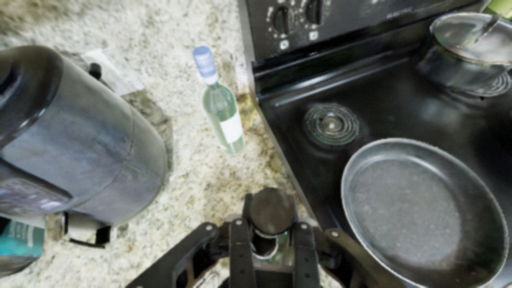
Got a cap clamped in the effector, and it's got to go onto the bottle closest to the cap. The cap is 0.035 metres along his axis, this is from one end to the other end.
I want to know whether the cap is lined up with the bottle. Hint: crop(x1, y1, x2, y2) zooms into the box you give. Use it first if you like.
crop(200, 150, 320, 270)
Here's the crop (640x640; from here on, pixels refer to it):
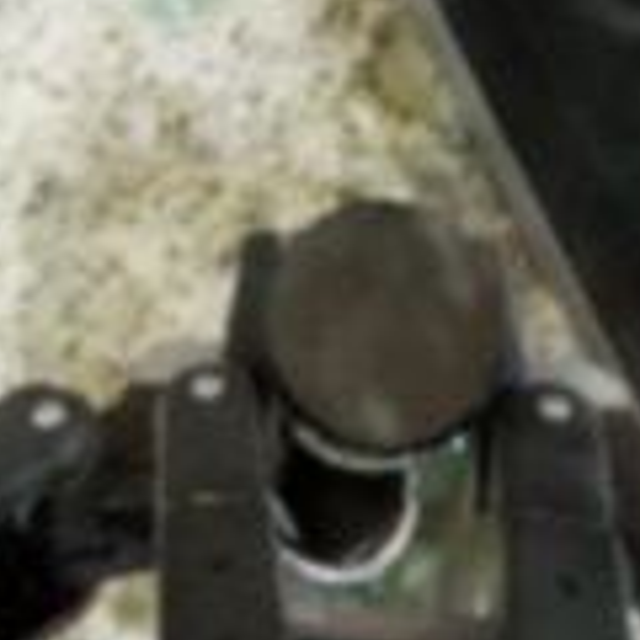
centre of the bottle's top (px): [330, 477]
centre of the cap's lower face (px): [370, 359]
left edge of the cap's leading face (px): [269, 359]
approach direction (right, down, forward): [0.07, 0.49, 0.87]
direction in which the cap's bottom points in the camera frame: [0.01, 0.47, 0.88]
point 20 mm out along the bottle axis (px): [324, 468]
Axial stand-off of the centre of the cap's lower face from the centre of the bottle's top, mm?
Hard to tell when looking along the axis: probably 10 to 31 mm. A look from the side would settle it.
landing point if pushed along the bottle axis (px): [371, 385]
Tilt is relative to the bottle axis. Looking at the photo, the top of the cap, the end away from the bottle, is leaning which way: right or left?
right
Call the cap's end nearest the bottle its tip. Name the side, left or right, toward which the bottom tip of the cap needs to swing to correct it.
right
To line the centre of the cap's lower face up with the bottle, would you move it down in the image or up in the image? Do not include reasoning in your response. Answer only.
down
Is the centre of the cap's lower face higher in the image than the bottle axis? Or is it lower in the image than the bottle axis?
higher
